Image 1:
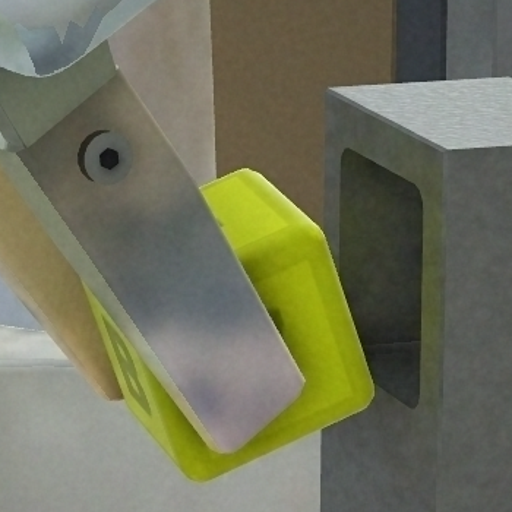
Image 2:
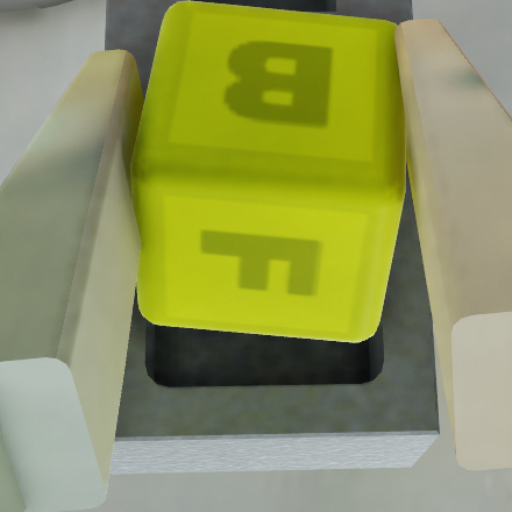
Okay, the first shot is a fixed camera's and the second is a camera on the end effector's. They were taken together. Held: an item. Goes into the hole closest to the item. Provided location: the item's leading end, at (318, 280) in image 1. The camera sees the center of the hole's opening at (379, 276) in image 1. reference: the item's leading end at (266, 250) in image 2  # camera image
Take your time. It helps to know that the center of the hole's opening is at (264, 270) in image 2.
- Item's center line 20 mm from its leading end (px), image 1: (207, 330)
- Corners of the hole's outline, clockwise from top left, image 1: (340, 143), (423, 189), (419, 415), (337, 357)
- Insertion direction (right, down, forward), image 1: [0.94, -0.07, 0.33]
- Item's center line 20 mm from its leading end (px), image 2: (273, 159)
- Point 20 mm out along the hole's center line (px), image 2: (267, 228)
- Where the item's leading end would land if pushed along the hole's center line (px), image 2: (264, 271)
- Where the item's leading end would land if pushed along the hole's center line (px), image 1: (379, 275)

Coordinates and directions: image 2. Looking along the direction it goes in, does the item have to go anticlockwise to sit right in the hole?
Yes

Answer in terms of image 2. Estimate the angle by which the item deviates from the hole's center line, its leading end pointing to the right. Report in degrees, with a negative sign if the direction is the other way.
0

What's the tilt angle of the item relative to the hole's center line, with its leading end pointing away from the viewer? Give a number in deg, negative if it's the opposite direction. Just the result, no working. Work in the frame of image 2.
-21

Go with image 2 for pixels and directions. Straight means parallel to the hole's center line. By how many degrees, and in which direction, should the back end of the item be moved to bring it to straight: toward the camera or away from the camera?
21°, toward the camera

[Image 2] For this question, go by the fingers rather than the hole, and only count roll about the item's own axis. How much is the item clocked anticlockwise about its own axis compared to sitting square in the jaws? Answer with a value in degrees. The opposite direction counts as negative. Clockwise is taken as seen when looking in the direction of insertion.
-6
